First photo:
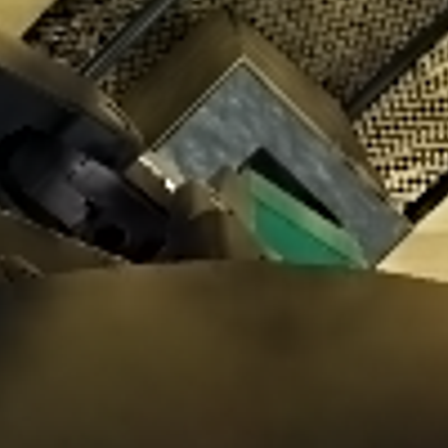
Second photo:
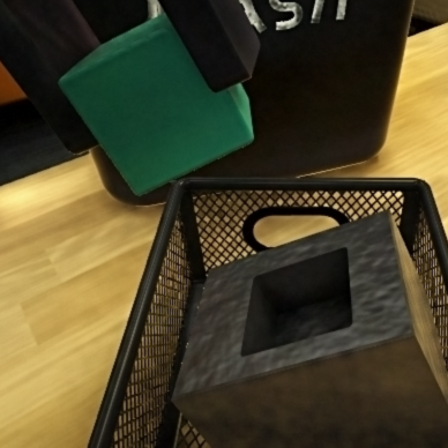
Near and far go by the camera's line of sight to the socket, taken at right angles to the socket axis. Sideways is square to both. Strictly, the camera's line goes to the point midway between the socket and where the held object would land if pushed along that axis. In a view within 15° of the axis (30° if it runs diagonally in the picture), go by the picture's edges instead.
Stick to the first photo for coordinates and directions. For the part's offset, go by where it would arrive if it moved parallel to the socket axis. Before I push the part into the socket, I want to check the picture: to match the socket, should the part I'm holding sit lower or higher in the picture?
lower
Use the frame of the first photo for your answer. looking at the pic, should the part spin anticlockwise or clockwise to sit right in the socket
clockwise
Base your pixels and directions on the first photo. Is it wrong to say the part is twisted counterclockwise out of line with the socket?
No
